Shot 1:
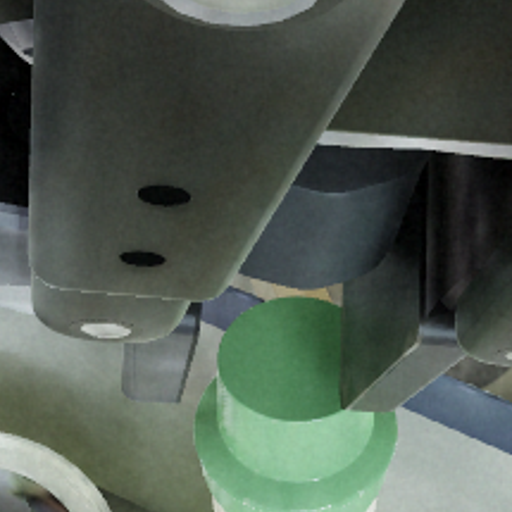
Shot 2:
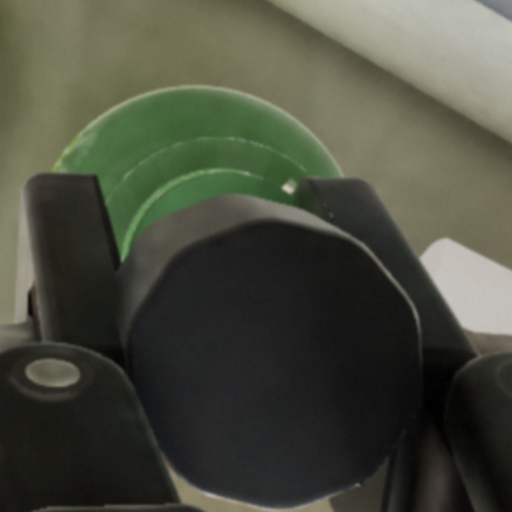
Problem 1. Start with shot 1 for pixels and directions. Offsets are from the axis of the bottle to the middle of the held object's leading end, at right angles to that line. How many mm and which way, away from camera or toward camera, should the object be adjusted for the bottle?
3 mm away from the camera.
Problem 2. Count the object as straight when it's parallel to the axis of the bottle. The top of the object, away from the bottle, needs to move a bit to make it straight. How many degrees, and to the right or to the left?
8° to the left
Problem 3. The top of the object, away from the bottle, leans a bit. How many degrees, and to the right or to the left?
8° to the right
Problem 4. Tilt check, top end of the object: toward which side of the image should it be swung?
Left
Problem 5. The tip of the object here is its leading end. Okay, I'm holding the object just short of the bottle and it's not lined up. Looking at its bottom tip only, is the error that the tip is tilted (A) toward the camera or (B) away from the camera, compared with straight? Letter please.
B
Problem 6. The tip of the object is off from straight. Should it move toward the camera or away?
toward
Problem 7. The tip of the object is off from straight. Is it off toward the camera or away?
away
